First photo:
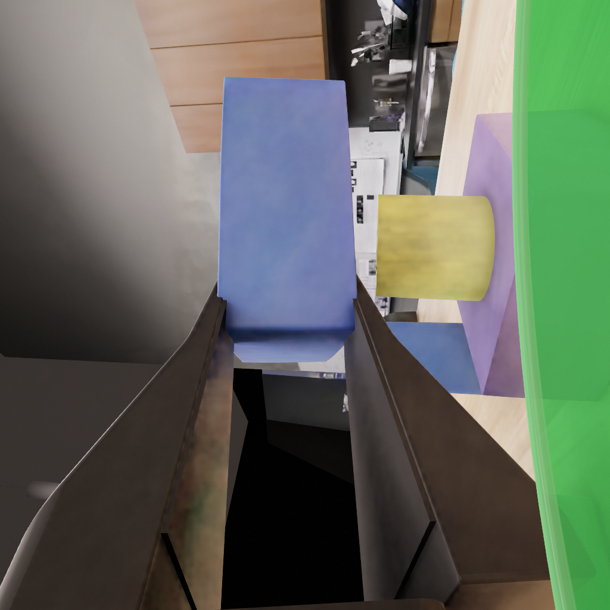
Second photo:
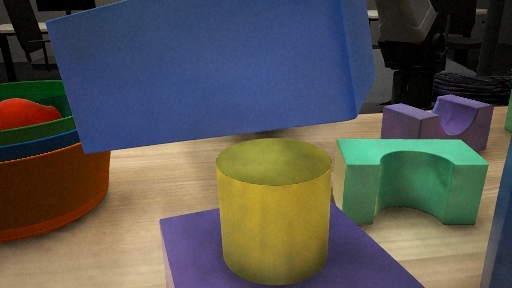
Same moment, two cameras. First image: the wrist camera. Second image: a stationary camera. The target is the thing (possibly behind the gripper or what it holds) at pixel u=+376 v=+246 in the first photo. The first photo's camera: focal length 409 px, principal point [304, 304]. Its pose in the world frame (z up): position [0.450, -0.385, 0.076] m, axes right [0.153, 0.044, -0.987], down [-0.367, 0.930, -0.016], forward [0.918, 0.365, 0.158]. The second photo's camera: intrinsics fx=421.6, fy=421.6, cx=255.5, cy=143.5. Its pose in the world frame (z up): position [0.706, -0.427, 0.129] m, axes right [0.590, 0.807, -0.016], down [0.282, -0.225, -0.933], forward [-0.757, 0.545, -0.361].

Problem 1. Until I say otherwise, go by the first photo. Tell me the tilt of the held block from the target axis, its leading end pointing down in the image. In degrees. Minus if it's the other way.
0

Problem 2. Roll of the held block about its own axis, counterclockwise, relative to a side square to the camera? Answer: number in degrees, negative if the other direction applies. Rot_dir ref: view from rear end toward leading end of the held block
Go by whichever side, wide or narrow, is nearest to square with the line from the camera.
22

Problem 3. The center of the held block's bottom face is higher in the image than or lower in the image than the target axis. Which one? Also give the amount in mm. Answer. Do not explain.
higher, 0.1 mm

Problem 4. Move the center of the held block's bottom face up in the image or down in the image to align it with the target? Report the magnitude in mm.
down, 0.1 mm

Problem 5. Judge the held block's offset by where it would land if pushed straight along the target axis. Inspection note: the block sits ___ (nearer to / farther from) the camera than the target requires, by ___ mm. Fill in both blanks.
Nearer to, 9.0 mm

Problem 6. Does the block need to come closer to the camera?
No.

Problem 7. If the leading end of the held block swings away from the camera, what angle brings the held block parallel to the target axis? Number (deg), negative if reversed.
-13
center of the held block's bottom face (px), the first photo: [334, 246]
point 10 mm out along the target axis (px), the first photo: [350, 246]
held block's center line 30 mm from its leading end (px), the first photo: [252, 246]
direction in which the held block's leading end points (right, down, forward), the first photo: [1.00, -0.01, 0.07]
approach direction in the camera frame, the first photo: [0.99, 0.02, -0.16]
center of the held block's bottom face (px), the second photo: [251, 109]
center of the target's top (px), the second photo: [273, 158]
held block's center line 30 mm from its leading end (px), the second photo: [233, 16]
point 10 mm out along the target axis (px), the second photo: [273, 129]
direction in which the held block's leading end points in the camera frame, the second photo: [0.19, 0.96, 0.22]
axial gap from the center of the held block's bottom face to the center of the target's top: 15.1 mm
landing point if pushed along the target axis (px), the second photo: [252, 152]
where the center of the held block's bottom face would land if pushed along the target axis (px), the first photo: [376, 245]
